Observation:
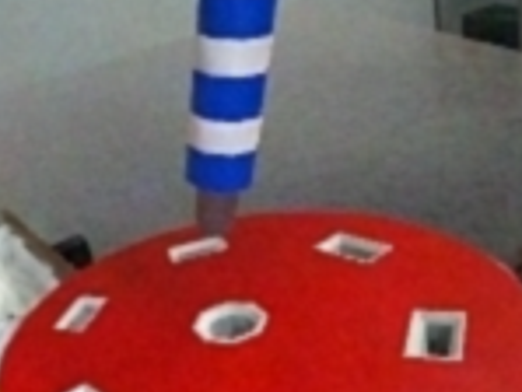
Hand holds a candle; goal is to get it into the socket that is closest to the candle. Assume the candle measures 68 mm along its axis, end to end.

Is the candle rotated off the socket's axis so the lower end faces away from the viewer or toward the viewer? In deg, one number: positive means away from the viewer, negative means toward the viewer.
5
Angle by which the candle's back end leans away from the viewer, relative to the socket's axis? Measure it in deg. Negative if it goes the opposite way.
-5
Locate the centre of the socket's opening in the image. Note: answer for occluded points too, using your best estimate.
(229, 321)
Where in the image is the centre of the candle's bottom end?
(213, 231)
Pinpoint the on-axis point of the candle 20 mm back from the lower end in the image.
(223, 136)
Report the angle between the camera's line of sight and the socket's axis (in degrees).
57°
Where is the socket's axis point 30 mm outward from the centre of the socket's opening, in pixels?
(200, 190)
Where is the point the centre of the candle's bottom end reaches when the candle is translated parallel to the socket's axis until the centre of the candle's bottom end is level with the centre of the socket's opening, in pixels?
(231, 314)
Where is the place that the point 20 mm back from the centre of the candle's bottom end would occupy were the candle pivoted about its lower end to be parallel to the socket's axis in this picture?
(193, 137)
